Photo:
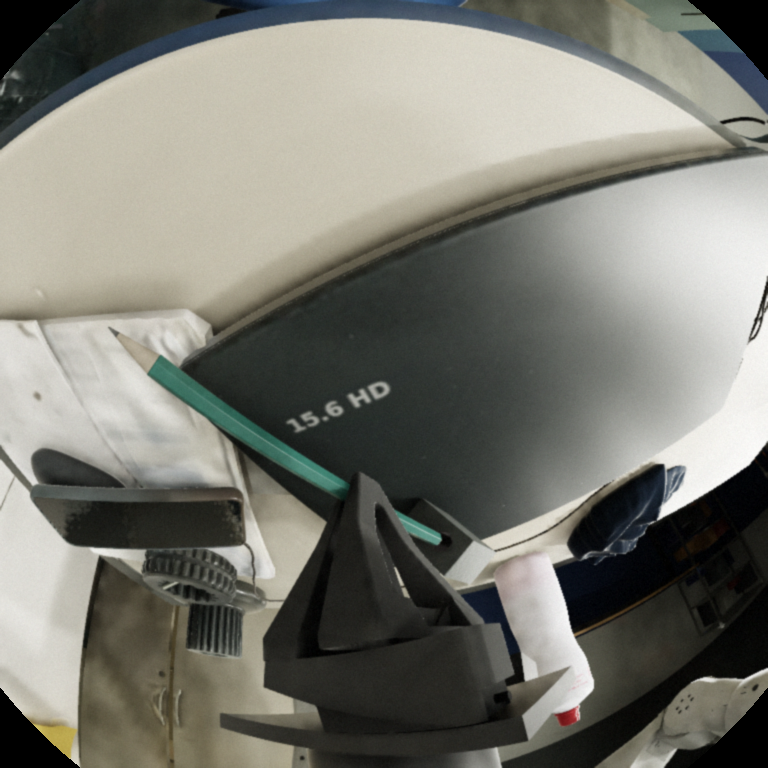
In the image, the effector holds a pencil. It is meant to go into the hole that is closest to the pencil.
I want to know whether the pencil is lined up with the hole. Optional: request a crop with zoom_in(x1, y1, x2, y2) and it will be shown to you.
zoom_in(390, 500, 490, 600)
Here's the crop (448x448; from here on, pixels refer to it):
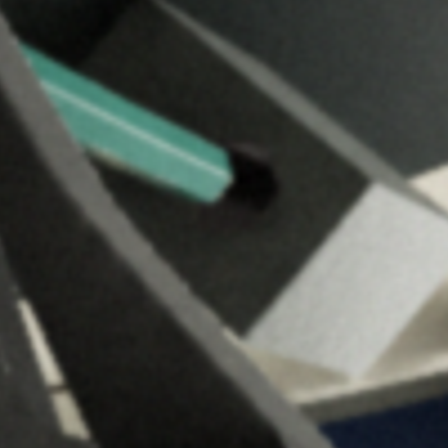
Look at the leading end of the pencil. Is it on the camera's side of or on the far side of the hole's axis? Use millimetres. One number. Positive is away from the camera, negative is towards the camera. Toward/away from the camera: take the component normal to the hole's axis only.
-1.9
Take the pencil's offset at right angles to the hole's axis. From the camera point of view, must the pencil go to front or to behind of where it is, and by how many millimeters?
To behind, 1.9 mm
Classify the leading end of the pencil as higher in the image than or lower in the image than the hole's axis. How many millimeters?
0.3 mm lower
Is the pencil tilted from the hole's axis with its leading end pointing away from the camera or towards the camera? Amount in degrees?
0 degrees
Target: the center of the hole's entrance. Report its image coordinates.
[234, 185]
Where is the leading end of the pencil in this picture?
[209, 177]
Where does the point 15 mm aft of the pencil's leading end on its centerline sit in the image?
[145, 146]
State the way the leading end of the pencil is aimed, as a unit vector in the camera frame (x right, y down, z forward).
[0.60, 0.57, 0.56]
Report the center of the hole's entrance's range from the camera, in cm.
20.1 cm
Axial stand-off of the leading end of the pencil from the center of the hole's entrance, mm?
8.9 mm
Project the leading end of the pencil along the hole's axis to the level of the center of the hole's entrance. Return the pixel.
[243, 193]
